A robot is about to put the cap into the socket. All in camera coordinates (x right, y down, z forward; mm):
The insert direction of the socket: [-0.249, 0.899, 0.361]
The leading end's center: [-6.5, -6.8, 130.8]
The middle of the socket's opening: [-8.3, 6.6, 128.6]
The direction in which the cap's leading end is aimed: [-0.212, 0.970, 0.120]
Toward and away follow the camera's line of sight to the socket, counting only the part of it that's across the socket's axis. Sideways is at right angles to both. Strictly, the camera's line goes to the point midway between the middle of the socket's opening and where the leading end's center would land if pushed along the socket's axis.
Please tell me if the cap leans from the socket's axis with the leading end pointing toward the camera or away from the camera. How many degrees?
toward, 14°

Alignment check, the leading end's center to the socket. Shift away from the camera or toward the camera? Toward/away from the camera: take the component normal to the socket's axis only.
toward

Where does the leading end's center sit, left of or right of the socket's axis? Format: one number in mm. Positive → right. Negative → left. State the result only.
-1.4

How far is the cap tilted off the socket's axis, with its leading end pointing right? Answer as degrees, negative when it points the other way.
2
